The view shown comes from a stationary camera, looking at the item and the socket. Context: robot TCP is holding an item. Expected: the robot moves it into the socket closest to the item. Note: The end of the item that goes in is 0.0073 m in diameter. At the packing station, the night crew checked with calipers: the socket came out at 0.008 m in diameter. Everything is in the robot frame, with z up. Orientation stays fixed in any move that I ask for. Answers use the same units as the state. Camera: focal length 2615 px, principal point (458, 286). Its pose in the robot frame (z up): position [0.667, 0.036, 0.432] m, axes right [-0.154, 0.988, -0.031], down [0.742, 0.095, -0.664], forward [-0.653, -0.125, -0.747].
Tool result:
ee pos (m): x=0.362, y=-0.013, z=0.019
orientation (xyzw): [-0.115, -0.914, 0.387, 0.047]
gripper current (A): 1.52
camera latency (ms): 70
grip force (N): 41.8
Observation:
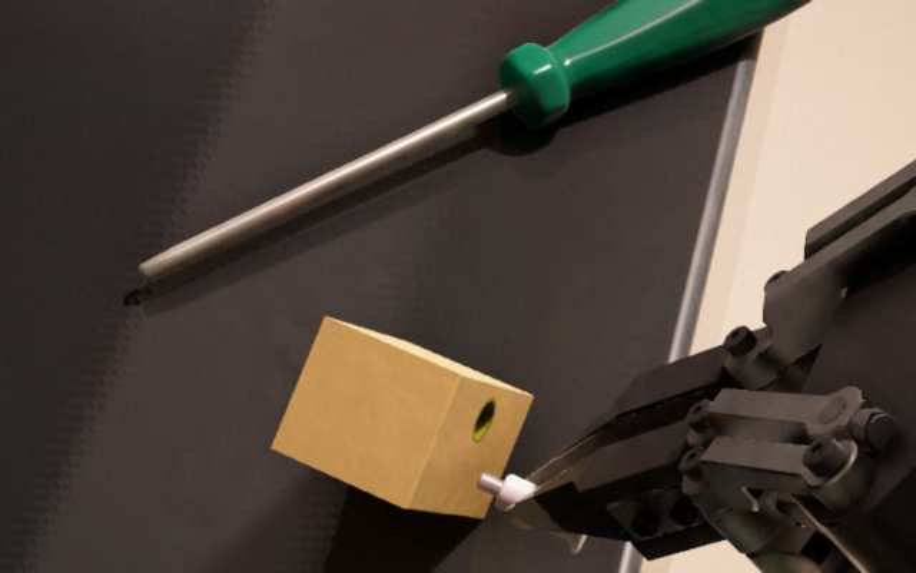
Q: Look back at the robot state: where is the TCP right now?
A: x=0.362, y=-0.013, z=0.019

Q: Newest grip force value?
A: 41.8 N

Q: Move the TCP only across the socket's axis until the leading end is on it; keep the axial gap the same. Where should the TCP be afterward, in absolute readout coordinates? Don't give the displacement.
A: x=0.353, y=-0.010, z=0.025
